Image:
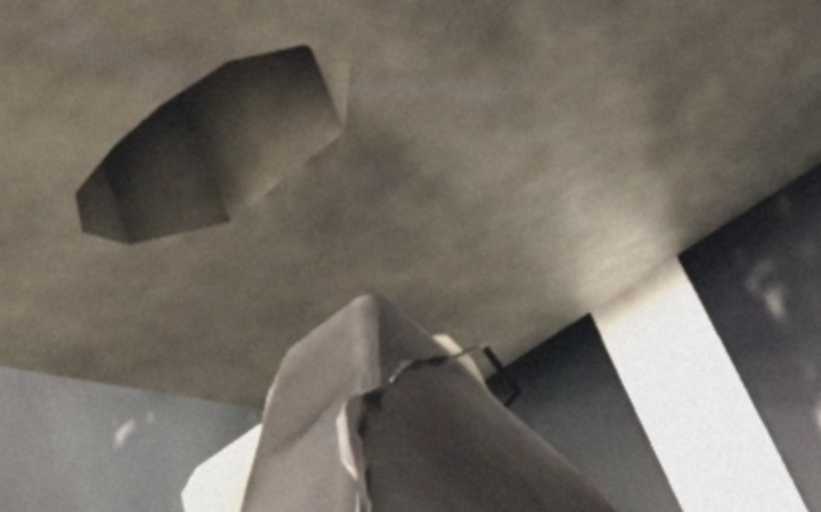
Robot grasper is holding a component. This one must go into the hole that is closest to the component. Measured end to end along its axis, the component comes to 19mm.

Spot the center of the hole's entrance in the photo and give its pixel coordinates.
(215, 152)
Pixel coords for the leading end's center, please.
(306, 405)
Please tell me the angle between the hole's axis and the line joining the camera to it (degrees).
58
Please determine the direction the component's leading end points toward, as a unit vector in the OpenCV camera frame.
[-0.44, -0.85, 0.28]
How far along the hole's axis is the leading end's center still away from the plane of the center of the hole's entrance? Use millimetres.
16.0 mm
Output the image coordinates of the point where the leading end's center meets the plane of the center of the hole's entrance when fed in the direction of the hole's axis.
(214, 154)
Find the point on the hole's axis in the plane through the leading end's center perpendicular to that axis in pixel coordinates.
(307, 404)
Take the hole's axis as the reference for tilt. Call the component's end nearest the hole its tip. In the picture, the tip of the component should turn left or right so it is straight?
right
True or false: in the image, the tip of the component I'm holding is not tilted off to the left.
False
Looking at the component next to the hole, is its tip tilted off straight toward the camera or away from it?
Its tip is tilted off toward the camera.
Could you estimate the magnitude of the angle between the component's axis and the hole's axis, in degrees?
11
